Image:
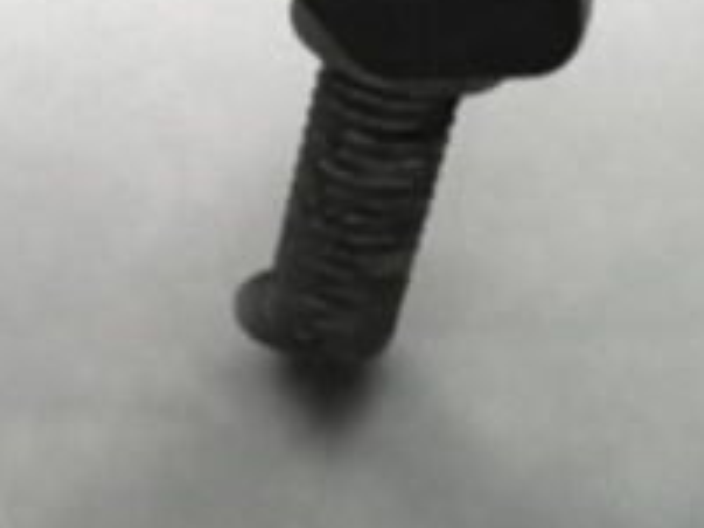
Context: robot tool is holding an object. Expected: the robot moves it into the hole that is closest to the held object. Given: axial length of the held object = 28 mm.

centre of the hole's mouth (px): (302,308)
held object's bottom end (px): (327,322)
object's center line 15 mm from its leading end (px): (379,119)
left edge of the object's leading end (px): (262,306)
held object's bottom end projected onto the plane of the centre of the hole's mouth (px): (324,347)
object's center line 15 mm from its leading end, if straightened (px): (349,112)
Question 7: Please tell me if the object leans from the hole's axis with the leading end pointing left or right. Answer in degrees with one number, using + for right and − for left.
-7
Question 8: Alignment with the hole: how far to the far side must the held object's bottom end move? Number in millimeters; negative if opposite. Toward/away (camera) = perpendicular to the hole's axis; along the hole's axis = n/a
+3.5
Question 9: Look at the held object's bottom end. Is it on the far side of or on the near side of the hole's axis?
near side
